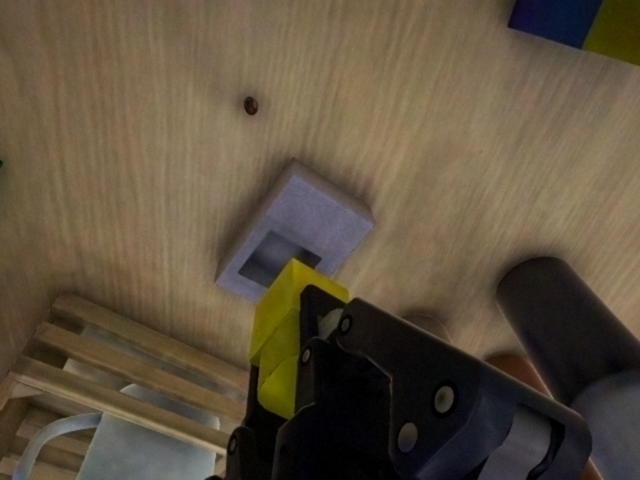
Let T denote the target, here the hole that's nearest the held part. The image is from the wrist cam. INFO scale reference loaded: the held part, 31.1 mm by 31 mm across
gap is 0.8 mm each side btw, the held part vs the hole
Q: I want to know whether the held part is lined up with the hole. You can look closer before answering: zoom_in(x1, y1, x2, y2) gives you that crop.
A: zoom_in(170, 150, 420, 400)
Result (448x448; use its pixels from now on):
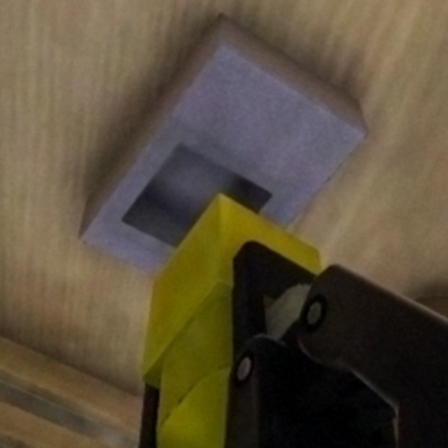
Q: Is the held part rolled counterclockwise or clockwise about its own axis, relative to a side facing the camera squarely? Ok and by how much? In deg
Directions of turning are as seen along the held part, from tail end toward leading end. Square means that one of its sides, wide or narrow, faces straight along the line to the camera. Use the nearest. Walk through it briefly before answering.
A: Across its leading end, its midline runs from (184, 237) to (285, 293)
Square to the camera, that would run from (175, 269) to (296, 264)
So it's rolled about 36° clockwise
Answer: clockwise, 36 degrees
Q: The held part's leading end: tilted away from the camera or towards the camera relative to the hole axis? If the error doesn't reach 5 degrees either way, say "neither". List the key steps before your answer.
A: Leading end at (236, 266)
10 mm back along its center line: (236, 288)
If it were straight, that would be at (237, 292)
The difference has a component of 3.8 px towards the camera
At about 3.09 px/mm, that's 3.8 / 3.09 = 1.2 mm
Its tail end leans asin(1.2 / 10) = 7° that way, so its leading end points away from the camera
Answer: away
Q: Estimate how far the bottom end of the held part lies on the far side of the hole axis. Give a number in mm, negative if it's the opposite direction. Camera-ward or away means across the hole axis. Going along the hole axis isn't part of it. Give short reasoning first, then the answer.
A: Leading end at (236, 266), hole at (196, 207)
Gap along the axis ≈ 32.7 mm
Pushed straight in, it lands at (233, 194)
Its miss has a component of 13.0 px towards the camera
Scale that way ≈ 2.8 px/mm
Offset = 13.0 / 2.8 = 4.6 mm
Answer: -4.6
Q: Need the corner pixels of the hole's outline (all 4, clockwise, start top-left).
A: (179, 141), (273, 194), (212, 266), (120, 220)
